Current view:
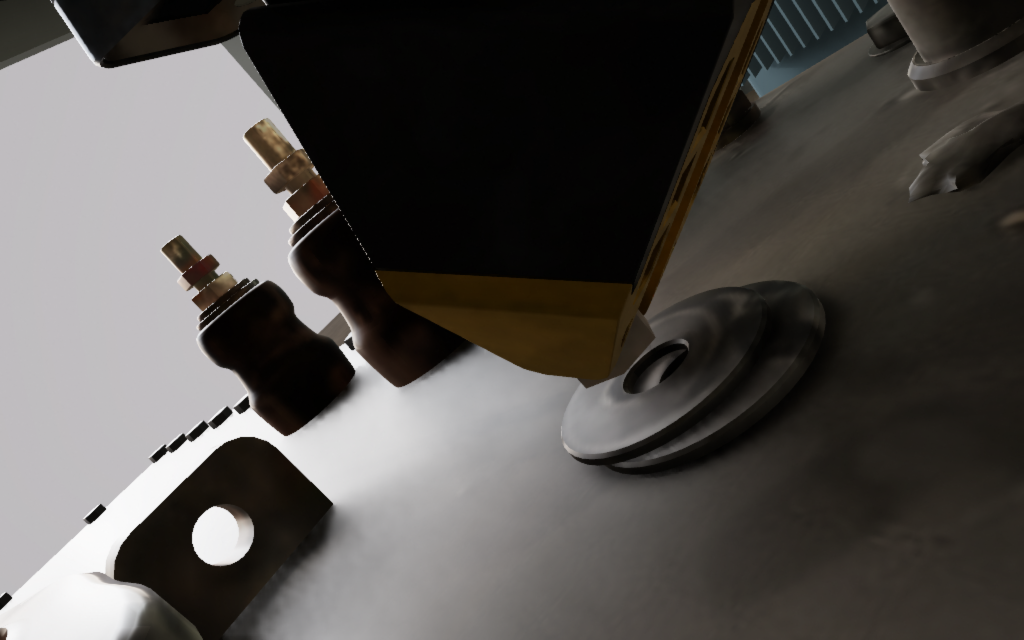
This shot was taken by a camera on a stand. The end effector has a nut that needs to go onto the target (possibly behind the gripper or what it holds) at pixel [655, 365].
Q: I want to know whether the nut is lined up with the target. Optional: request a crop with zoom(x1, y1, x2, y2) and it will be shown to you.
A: zoom(320, 90, 810, 580)
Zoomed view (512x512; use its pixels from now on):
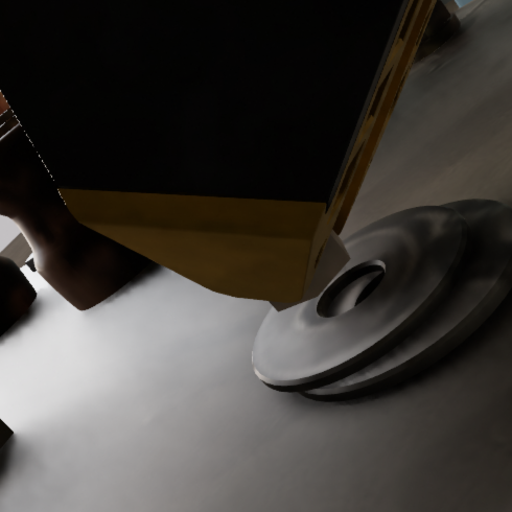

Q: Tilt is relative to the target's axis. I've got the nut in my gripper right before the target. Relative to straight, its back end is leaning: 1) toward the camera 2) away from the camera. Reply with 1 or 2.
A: 1

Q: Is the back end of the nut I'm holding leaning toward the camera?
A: Yes.

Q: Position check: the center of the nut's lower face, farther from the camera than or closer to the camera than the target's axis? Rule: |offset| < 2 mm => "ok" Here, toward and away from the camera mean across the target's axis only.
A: Farther
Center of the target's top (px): x=350, y=288
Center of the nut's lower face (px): x=310, y=275
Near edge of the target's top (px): x=391, y=334
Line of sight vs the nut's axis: 67°
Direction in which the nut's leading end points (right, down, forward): [0.64, 0.72, 0.26]
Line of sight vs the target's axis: 67°
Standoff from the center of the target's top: 5 mm
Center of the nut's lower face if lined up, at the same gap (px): x=332, y=265
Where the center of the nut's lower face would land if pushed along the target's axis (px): x=328, y=297
